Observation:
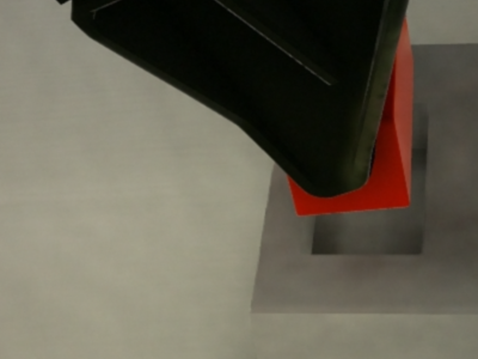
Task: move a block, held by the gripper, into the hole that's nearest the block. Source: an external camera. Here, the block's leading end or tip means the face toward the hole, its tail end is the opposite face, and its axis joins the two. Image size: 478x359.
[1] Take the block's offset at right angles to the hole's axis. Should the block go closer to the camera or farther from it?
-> Farther
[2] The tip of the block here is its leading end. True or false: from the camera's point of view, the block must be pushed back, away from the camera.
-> True
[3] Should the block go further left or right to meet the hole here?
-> right
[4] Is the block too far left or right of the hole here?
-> left
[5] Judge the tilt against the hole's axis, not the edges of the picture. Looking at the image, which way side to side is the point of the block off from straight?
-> Right
